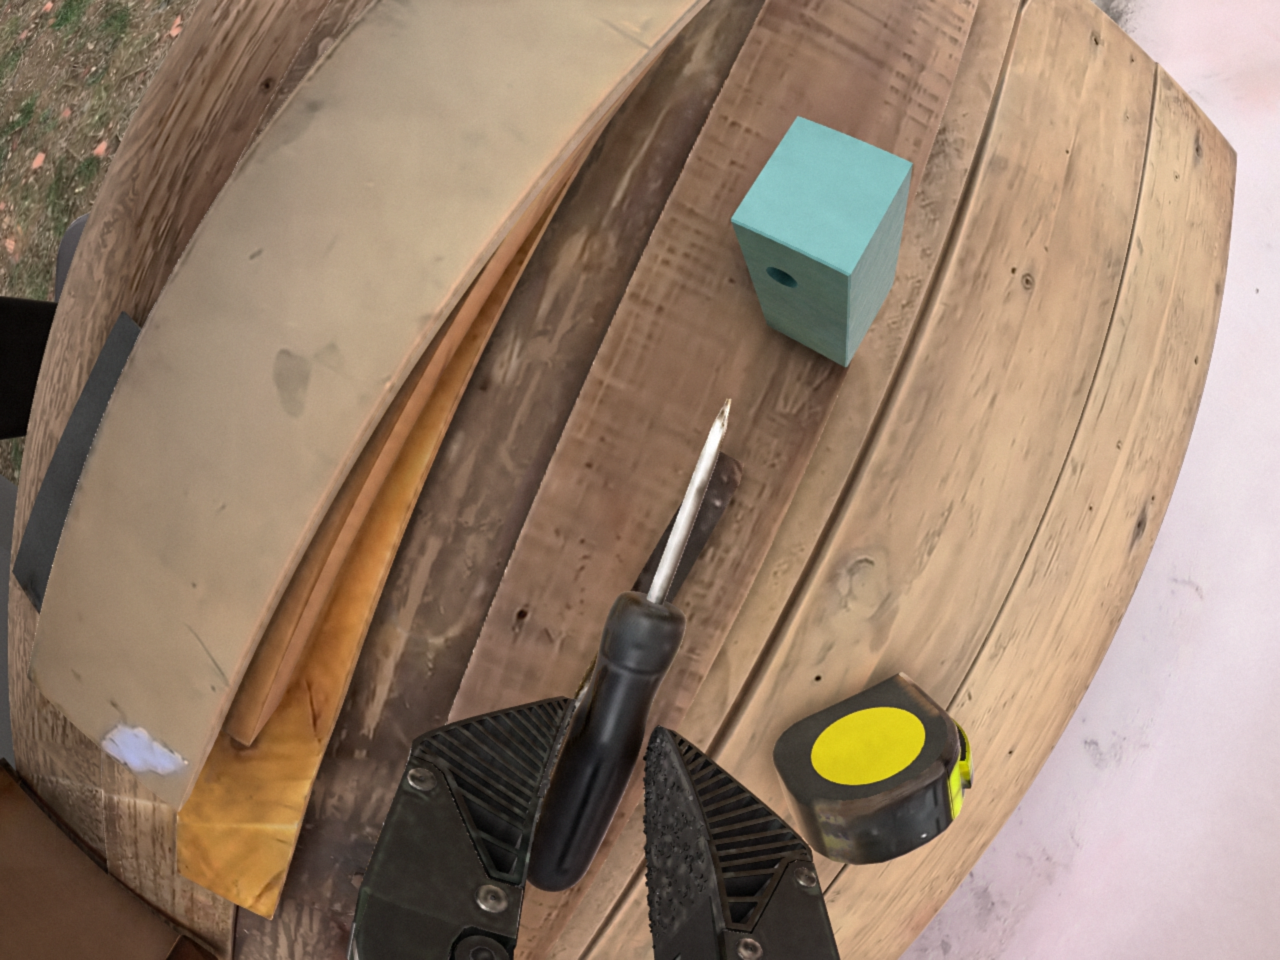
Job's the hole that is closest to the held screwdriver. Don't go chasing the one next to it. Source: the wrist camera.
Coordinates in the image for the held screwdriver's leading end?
(729, 398)
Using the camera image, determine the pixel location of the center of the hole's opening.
(781, 277)
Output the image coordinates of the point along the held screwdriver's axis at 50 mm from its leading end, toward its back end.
(656, 592)
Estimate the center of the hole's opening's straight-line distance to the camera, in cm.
16.2 cm
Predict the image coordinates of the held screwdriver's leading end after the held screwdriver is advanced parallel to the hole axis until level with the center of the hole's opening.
(798, 284)
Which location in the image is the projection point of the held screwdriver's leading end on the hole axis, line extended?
(713, 390)
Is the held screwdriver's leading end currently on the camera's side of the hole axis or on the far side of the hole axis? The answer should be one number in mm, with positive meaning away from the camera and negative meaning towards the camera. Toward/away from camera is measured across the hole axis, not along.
-2.3
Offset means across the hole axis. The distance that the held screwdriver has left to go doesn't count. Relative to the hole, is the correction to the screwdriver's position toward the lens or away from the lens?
Away from the lens
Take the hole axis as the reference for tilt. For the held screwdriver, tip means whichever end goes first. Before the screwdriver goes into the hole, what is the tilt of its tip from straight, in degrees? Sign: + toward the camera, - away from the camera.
-3°
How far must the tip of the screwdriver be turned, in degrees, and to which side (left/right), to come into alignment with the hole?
11 degrees, right
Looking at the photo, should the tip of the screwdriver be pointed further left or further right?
It should be pointed further right.
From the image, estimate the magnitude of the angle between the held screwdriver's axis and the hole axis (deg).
11 deg
